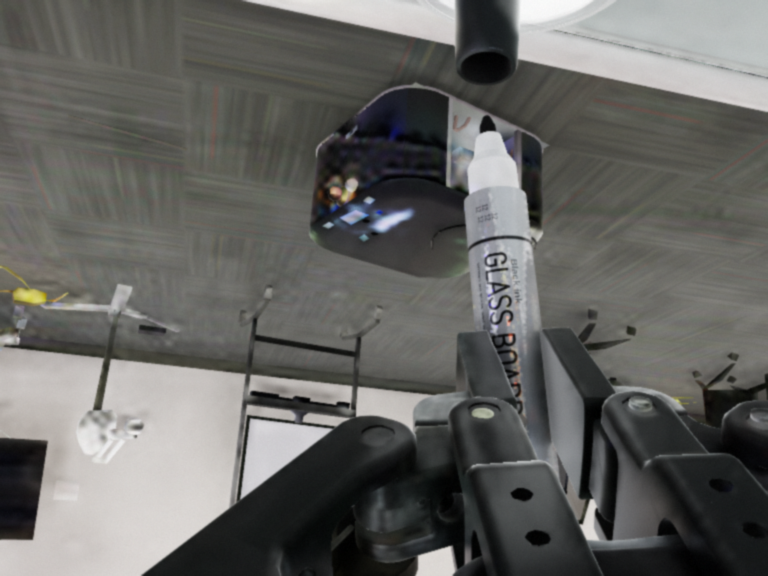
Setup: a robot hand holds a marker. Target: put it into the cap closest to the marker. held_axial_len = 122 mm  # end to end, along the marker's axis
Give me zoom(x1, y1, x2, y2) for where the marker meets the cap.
zoom(400, 30, 590, 220)
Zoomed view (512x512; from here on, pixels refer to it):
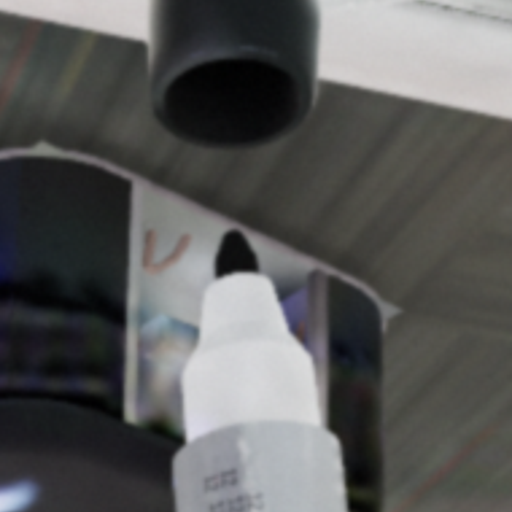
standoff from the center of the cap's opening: 1.2 cm
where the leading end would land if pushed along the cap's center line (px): (234, 131)
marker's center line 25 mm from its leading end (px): (256, 465)
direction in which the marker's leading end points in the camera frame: [-0.05, -0.95, 0.32]
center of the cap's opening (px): (232, 102)
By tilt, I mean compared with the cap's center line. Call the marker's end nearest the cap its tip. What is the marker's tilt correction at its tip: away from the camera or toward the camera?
The tip needs 2° away from the camera.
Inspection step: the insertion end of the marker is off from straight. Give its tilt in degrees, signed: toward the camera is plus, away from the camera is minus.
2°
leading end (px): (232, 231)
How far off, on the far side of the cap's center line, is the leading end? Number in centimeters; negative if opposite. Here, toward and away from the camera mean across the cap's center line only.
0.5
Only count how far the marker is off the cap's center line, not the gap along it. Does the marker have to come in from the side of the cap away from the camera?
Yes
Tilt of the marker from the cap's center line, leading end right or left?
left
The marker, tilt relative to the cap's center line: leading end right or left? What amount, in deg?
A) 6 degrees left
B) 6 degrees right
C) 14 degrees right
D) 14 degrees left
A
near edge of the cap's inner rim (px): (232, 57)
